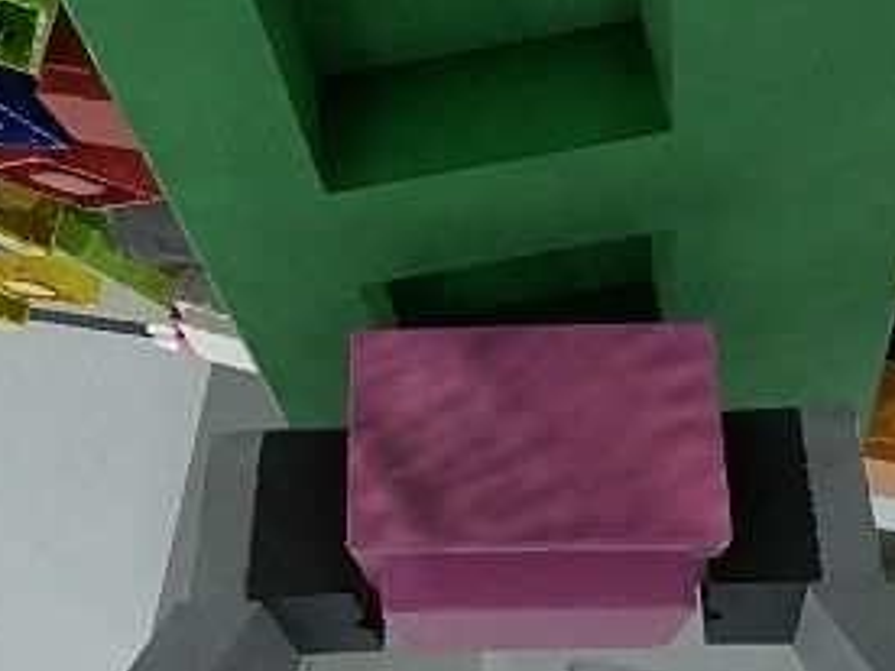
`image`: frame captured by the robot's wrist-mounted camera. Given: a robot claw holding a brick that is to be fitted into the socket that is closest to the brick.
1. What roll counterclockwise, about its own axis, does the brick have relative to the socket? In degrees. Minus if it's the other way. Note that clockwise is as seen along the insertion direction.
-5

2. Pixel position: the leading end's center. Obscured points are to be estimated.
[528, 378]

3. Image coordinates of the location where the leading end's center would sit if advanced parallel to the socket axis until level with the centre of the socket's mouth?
[511, 278]

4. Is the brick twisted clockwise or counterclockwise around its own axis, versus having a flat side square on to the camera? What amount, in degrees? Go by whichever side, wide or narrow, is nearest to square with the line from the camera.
clockwise, 1 degree

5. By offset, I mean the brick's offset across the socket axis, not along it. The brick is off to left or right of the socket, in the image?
Left

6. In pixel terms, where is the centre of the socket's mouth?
[530, 335]

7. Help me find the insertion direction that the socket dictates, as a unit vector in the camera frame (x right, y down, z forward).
[-0.12, -0.80, 0.59]

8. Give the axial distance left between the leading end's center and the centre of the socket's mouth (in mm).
11.8 mm

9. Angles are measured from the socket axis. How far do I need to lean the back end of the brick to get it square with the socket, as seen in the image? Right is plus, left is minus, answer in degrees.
8°

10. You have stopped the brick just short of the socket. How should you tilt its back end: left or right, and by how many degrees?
Right, 8°

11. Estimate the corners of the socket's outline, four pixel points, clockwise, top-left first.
[358, 285], [675, 228], [677, 378], [410, 425]

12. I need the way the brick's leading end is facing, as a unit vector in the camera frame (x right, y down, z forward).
[-0.01, -0.90, 0.43]

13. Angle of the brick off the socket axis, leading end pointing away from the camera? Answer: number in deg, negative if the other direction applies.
-10

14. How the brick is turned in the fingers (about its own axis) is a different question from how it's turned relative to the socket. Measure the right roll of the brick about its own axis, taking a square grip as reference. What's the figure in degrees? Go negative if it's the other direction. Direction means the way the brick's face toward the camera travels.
+5

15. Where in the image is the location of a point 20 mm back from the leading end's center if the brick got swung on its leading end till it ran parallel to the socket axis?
[563, 575]

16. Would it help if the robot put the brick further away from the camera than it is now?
Yes

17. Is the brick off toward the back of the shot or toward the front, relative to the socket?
Toward the front
